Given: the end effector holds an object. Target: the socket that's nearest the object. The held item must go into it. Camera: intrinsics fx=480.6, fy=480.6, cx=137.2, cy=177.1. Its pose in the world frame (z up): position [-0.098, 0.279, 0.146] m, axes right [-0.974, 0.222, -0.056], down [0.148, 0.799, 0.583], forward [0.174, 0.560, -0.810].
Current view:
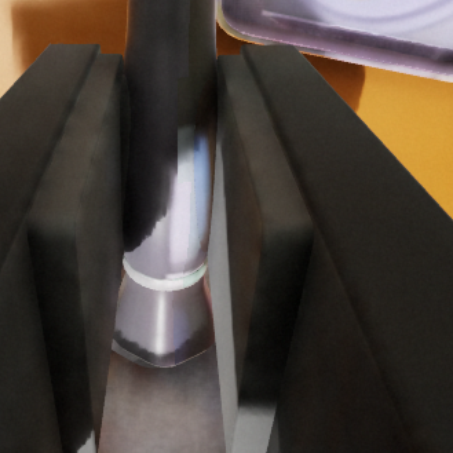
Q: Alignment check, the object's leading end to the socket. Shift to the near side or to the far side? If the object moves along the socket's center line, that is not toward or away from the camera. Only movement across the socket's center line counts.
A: far side
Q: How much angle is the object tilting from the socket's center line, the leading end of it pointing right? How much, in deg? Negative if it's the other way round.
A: 0
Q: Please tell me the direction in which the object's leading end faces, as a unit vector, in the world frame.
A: [0.21, 0.98, 0.06]
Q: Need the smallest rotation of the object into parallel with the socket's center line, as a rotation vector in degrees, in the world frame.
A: [-4, 1, 0]
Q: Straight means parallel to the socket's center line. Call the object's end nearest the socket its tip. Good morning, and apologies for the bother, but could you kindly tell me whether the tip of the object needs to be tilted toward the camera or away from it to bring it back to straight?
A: Away
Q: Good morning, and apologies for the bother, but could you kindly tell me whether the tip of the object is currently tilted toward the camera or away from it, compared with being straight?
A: Toward
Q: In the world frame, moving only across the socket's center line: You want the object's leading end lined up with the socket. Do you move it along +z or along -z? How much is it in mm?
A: 5.6 mm -z
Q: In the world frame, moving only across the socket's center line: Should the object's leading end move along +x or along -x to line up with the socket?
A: +x
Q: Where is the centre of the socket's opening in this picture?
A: (152, 319)
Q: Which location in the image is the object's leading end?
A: (163, 326)
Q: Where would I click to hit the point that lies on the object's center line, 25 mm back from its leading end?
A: (166, 206)
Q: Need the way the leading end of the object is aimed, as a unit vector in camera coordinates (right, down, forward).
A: [0.01, 0.85, 0.53]
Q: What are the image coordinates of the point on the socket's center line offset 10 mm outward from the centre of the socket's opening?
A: (153, 283)
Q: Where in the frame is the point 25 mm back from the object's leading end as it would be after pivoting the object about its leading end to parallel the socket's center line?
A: (166, 213)
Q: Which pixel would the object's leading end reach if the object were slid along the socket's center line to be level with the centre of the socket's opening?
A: (163, 346)
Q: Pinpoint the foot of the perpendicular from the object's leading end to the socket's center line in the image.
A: (153, 300)
